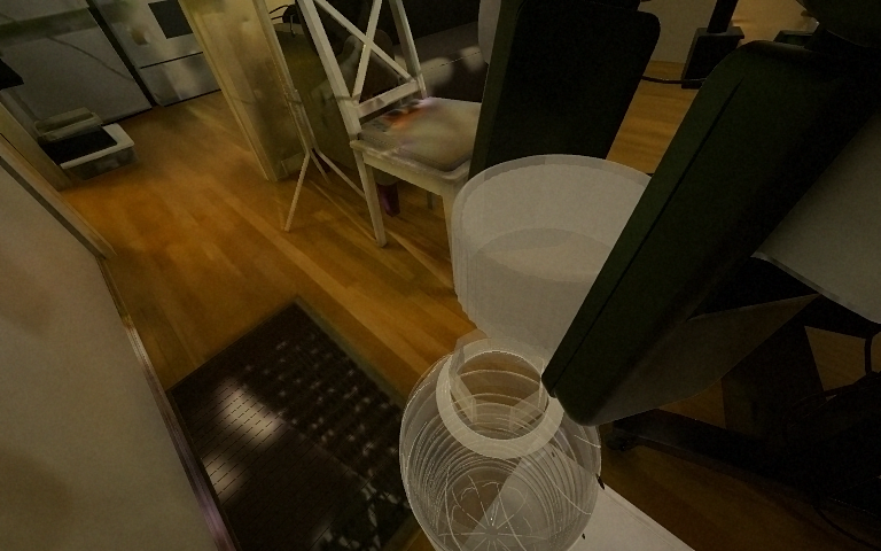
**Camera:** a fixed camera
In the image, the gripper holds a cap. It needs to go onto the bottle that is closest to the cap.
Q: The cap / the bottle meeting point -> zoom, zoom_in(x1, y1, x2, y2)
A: zoom_in(310, 111, 750, 551)
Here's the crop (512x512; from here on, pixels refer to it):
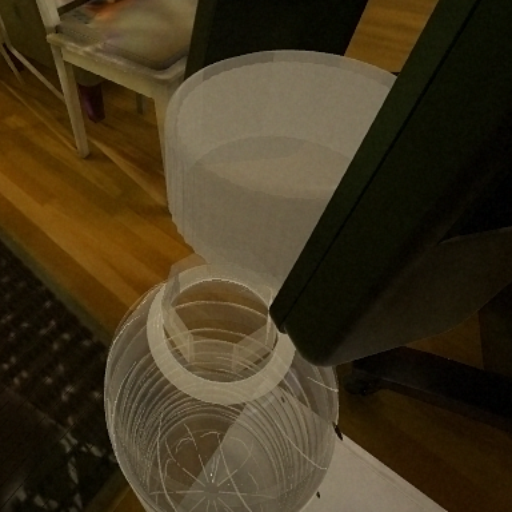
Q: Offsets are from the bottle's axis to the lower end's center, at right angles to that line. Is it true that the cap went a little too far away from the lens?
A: No
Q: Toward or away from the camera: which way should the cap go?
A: Away from the camera
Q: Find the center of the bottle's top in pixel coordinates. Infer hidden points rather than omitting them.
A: (221, 292)
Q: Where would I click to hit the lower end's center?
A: (278, 194)
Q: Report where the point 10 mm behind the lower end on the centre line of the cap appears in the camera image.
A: (290, 132)
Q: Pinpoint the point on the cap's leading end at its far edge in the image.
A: (281, 129)
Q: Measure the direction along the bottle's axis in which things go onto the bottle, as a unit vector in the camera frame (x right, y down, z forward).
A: [0.09, 0.72, 0.69]
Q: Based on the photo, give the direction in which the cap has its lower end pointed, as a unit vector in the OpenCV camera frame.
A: [0.08, 0.72, 0.69]
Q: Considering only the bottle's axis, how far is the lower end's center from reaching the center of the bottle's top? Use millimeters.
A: 32 mm
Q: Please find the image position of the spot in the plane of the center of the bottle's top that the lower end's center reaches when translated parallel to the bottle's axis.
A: (256, 319)
